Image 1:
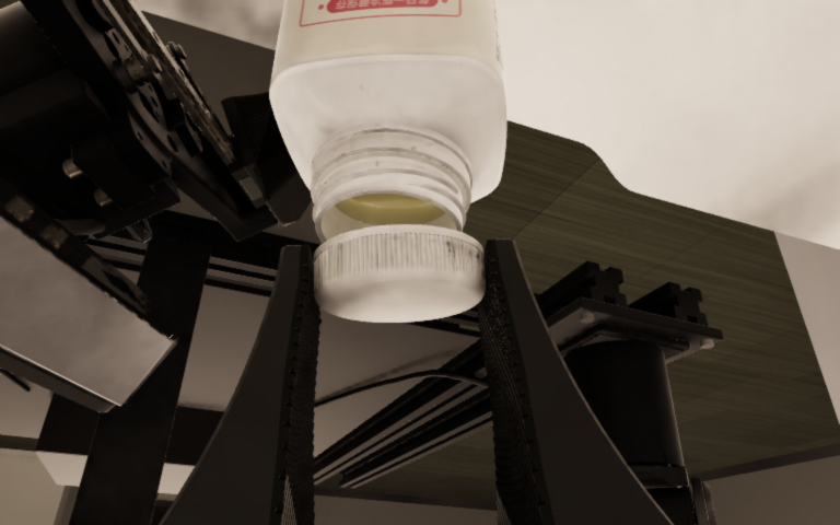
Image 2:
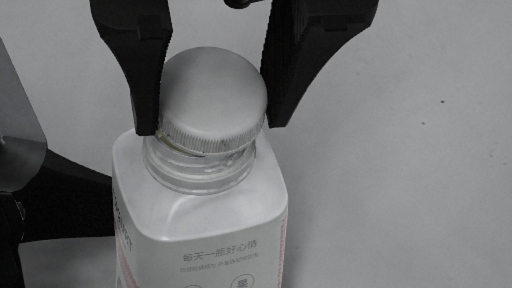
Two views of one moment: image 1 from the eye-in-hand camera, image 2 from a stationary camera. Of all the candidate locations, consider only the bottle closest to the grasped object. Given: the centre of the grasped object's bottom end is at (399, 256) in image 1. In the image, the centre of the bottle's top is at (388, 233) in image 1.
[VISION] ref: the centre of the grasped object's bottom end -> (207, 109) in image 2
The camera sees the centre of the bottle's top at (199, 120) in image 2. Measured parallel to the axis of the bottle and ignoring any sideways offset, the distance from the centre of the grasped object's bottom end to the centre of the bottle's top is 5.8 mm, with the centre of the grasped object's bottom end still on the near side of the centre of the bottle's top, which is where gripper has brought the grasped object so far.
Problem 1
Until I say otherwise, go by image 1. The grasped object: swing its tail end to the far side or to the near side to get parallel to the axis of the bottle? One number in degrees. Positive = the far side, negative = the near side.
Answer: -10

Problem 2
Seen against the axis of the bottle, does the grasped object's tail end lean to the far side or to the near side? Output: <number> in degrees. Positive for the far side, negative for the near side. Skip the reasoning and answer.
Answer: 10

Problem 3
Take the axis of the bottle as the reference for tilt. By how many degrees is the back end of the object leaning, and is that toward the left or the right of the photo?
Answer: 5°, toward the right.

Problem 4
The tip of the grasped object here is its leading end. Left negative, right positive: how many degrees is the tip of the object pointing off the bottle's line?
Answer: -5°

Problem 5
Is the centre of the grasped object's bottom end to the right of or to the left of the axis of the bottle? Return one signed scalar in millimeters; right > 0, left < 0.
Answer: 2.7

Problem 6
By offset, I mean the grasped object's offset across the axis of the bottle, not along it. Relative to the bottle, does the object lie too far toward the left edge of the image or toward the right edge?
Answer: It lies too far toward the right edge.
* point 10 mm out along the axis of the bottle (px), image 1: (386, 270)
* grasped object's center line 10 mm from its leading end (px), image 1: (400, 297)
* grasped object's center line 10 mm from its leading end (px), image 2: (211, 92)
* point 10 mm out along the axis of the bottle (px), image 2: (199, 100)
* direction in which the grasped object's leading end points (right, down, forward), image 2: [-0.13, 0.55, 0.82]
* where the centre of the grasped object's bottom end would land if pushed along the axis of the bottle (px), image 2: (207, 120)
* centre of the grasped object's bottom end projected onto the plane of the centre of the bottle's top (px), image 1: (400, 235)
